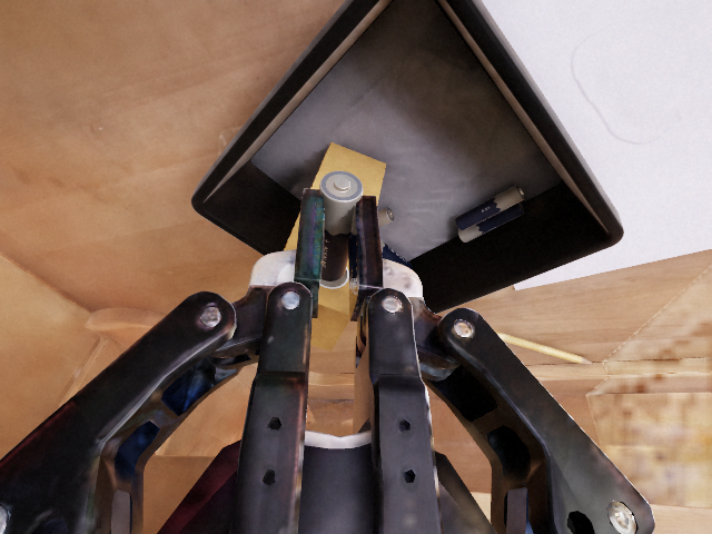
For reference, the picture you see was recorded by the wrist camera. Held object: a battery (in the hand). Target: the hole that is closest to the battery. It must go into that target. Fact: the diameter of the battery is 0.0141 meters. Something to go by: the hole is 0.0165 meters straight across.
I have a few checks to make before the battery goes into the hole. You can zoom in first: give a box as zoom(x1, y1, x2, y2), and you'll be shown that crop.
zoom(260, 130, 420, 290)
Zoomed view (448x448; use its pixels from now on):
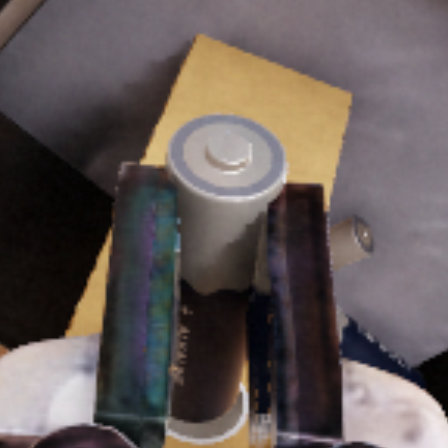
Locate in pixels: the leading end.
[193, 385]
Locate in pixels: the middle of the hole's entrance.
[193, 395]
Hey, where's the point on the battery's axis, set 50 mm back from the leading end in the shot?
[228, 149]
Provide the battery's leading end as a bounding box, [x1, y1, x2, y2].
[148, 348, 238, 424]
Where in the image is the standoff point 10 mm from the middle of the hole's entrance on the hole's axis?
[209, 356]
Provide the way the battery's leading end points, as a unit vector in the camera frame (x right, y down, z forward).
[-0.14, 0.54, 0.83]
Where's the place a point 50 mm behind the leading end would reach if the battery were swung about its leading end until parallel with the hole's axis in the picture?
[298, 137]
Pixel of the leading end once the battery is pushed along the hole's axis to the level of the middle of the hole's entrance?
[190, 394]
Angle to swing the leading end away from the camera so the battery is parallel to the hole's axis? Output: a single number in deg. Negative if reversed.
-7
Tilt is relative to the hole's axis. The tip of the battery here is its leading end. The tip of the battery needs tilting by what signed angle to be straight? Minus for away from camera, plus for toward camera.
+7°
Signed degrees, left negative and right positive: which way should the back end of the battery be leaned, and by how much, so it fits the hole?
+8°
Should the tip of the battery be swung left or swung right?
It should be swung left.
